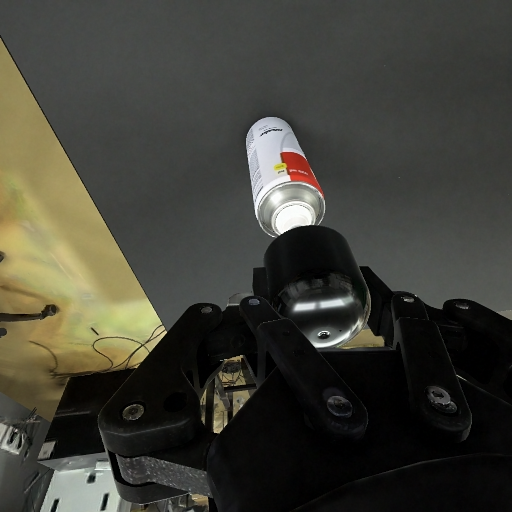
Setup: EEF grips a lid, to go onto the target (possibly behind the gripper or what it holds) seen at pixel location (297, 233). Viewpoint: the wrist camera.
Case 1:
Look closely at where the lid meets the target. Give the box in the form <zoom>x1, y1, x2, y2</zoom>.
<zoom>220, 200, 390, 370</zoom>
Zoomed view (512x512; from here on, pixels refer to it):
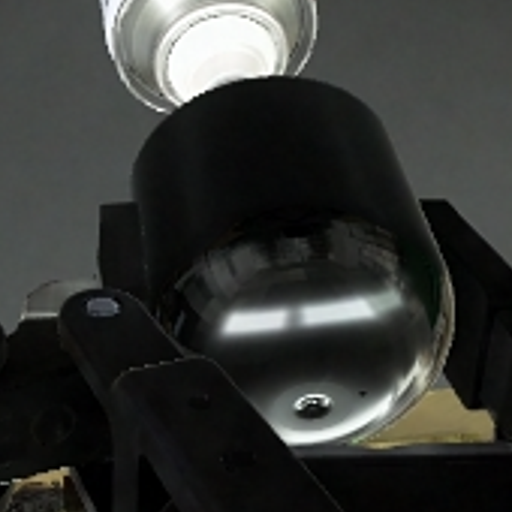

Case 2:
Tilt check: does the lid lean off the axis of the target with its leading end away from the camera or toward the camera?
Away

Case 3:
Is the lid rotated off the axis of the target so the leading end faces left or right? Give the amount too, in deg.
Right, 2°

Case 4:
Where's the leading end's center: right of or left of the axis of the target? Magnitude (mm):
0 mm

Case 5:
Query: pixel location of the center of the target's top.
(233,100)

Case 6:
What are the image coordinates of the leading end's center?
(261,186)

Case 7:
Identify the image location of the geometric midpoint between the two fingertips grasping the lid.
(266,240)

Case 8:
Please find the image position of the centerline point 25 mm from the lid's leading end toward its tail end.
(282,277)

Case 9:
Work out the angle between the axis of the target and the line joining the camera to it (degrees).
39°

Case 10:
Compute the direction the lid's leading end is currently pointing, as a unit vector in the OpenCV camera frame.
[-0.01, -0.63, 0.78]

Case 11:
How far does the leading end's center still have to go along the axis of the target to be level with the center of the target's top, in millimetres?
28 mm

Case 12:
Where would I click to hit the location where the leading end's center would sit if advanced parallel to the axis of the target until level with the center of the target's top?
(235,99)
